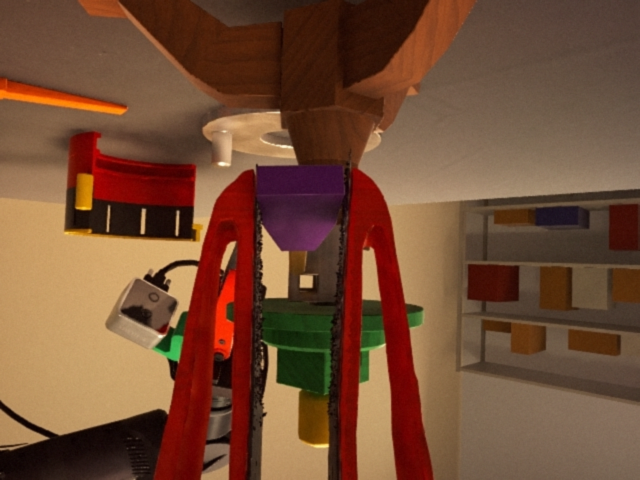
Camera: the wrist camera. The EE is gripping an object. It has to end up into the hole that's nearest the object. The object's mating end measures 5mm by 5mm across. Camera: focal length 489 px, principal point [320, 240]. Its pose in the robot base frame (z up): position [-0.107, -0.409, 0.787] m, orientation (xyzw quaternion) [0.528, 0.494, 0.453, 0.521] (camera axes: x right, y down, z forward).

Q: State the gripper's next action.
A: Tilt the object's tail end 14 degrees toward the bottom of the picture, pivoting on its leading end. Roll it 3 degrees clockwise, as seen from its tail end. Move the object 3.8 mm to the right and 5.0 mm toward the bottom of the picture. Then slide it straight in.
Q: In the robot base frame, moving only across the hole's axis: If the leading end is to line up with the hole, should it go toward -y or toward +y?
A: +y
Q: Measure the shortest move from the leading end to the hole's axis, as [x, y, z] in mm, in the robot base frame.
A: [0.6, 3.9, 4.8]
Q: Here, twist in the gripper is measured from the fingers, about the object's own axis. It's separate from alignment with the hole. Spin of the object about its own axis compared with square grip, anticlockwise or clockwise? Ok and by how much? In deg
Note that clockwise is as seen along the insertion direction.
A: anticlockwise, 2 degrees
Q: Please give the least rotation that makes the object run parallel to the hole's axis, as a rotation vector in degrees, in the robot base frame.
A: [2, 13, -1]
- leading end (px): [296, 268]
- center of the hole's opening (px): [308, 283]
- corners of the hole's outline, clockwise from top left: [299, 274], [317, 275], [316, 293], [299, 292]
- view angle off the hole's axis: 3 degrees
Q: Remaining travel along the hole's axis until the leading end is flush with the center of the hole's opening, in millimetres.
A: Hard to tell when looking along the axis: roughly 0 to 14 mm. A side view would settle it.
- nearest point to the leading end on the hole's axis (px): [308, 284]
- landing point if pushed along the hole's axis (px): [296, 268]
